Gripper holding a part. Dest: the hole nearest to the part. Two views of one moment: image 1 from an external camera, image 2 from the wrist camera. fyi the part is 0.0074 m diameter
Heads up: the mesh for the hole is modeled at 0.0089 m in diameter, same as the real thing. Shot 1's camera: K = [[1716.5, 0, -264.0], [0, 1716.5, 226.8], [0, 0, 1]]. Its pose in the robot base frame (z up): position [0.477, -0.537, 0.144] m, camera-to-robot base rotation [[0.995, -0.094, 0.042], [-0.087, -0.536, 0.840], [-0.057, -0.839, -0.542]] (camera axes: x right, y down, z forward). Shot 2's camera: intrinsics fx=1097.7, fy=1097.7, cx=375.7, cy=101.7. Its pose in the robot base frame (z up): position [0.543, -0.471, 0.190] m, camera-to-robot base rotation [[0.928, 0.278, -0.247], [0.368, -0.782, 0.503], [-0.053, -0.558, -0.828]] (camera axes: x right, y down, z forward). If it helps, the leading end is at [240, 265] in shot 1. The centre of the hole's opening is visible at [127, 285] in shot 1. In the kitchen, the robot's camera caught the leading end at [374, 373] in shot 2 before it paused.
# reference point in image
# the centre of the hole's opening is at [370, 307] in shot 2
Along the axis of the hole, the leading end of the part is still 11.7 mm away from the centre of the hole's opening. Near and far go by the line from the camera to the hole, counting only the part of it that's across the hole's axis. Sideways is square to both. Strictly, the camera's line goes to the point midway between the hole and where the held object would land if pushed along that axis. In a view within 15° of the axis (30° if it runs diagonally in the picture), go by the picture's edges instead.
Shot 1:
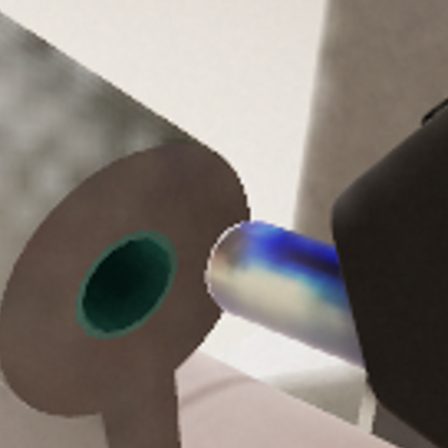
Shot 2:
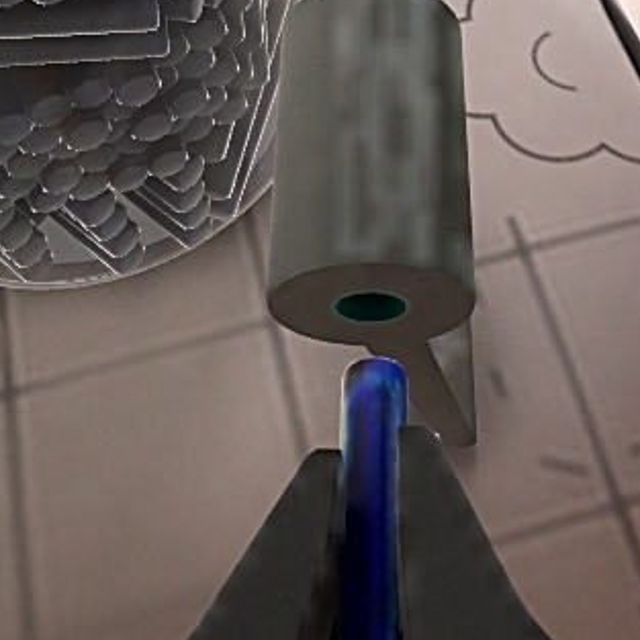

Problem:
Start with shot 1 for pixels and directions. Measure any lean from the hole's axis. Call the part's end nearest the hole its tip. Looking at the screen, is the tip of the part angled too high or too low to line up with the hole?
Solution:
Too low
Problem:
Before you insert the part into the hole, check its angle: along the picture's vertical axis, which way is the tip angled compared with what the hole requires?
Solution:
Down
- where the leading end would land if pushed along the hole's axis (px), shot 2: [374, 278]
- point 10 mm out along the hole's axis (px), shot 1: [205, 347]
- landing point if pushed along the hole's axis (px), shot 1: [143, 195]
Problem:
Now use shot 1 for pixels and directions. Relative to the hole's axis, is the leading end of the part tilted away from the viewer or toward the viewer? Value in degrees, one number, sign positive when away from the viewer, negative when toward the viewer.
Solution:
10
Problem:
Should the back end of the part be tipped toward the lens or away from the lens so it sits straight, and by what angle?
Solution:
Away from the lens, 10°
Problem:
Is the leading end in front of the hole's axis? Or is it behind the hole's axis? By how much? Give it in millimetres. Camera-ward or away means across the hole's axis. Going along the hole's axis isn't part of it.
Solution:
in front, 5.4 mm
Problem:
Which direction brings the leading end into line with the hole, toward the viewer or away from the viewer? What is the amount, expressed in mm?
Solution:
away, 5.4 mm
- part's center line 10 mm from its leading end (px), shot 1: [337, 301]
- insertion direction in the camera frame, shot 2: [0.00, -0.83, 0.56]
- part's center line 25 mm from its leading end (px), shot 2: [374, 592]
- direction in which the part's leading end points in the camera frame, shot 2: [0.00, -0.66, 0.75]
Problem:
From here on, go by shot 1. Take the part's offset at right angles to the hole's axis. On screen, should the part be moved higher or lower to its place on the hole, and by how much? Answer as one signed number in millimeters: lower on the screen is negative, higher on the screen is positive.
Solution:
-6.7 mm
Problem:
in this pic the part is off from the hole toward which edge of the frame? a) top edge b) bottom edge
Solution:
a
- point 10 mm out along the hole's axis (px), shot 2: [370, 384]
